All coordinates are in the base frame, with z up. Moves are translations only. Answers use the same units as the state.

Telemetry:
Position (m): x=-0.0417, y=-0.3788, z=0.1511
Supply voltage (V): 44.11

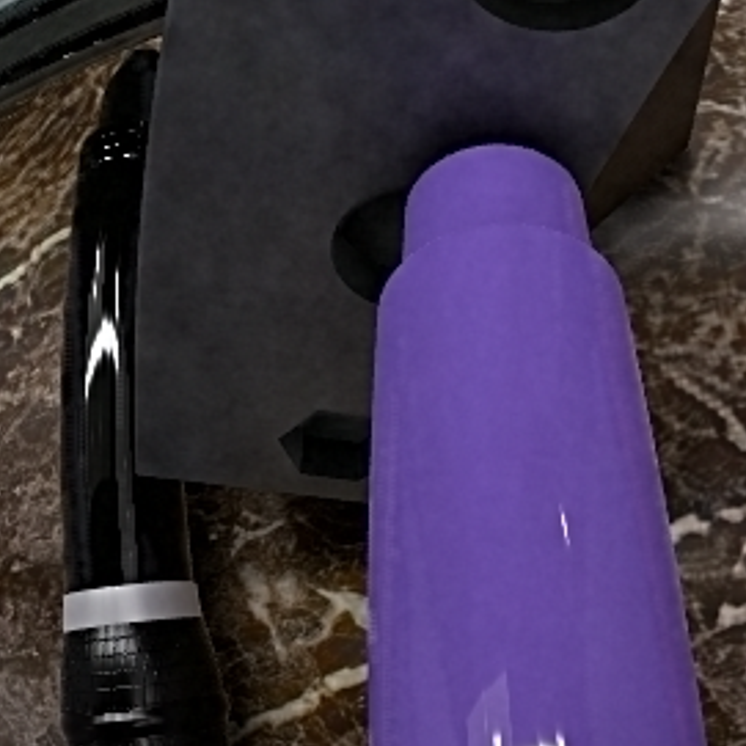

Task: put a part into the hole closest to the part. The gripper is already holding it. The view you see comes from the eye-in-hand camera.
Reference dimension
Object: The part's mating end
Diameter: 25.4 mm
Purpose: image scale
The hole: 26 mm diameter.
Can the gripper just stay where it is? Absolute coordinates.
x=-0.0417, y=-0.3788, z=0.1511
